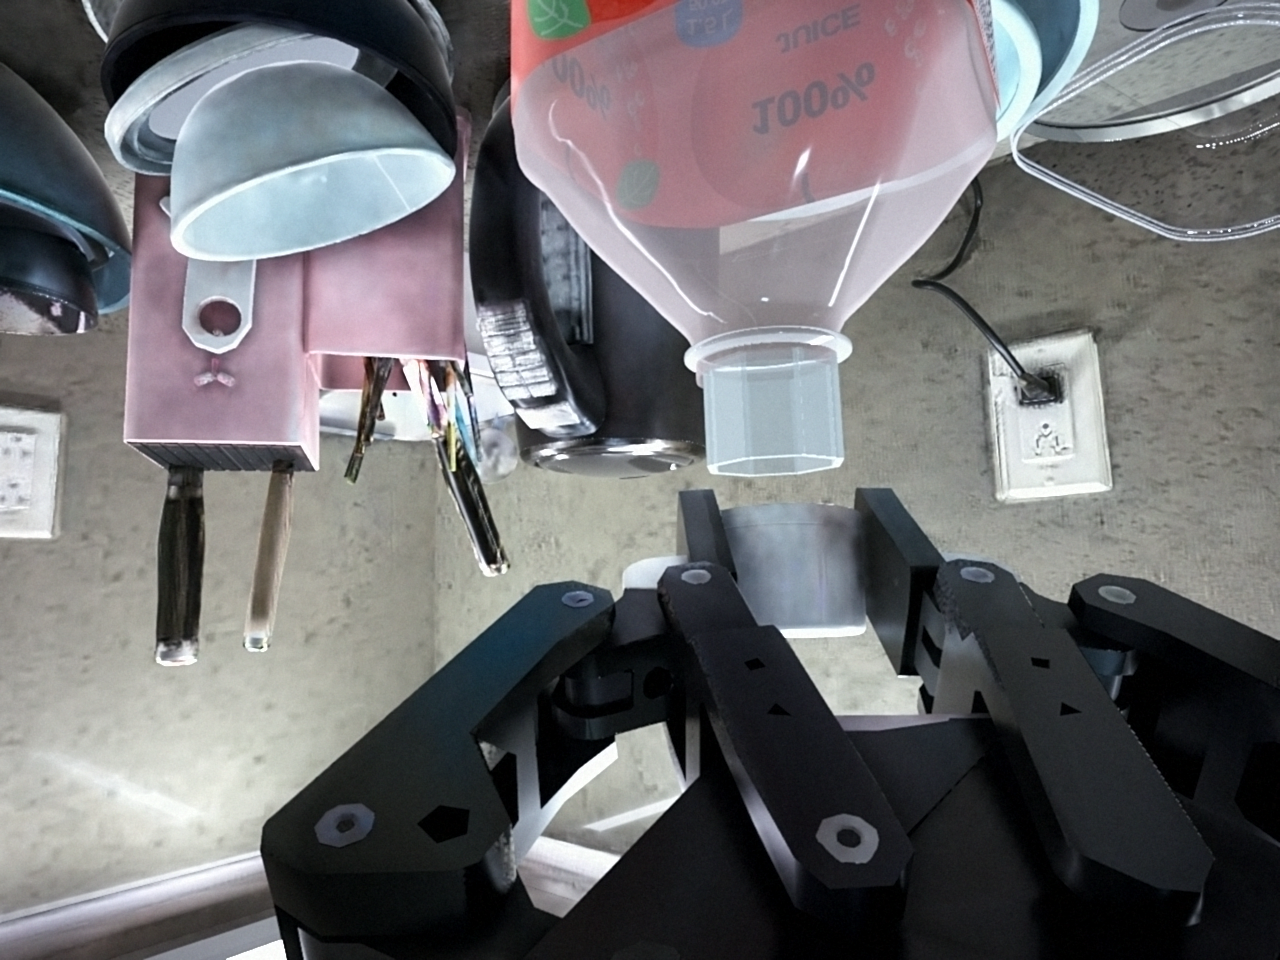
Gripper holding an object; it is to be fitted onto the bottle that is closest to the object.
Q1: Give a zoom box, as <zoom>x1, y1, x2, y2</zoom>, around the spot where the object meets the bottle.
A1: <zoom>660, 420, 960, 720</zoom>
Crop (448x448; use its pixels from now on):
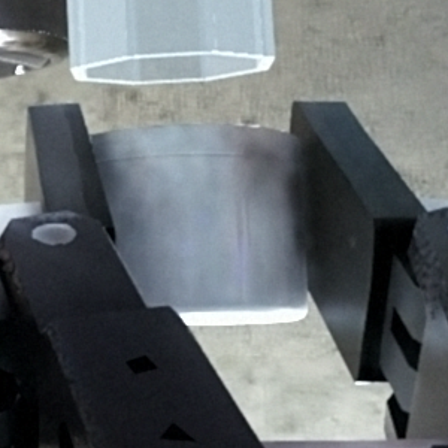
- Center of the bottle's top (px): [170, 69]
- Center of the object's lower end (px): [180, 145]
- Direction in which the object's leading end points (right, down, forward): [0.00, -0.97, 0.23]
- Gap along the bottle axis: 8.8 mm
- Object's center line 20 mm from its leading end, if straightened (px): [187, 292]
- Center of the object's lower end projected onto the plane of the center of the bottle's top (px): [176, 82]
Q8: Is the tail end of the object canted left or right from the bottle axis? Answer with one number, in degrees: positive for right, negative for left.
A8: -0.3
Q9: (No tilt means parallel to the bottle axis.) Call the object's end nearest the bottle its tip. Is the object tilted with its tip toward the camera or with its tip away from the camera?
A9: It's tilted 5.7° with its tip away from the camera.
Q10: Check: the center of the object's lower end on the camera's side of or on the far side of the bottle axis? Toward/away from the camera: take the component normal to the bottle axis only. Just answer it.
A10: Far side
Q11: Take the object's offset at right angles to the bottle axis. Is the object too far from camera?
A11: Yes
